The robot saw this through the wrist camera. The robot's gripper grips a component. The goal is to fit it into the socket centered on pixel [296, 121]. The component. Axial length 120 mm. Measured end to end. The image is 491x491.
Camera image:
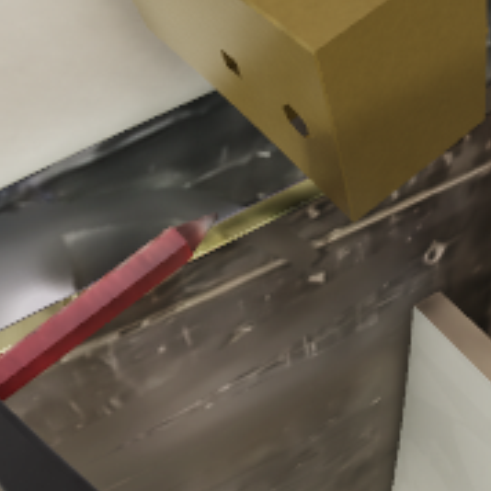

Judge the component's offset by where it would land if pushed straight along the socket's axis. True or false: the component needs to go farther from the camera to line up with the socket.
False

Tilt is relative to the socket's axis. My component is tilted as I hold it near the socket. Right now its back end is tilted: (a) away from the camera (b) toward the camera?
b

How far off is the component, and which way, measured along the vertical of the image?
5.6 mm toward the bottom

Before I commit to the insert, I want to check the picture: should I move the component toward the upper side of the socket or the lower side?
Move it toward the upper side in the picture.

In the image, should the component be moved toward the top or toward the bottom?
Top
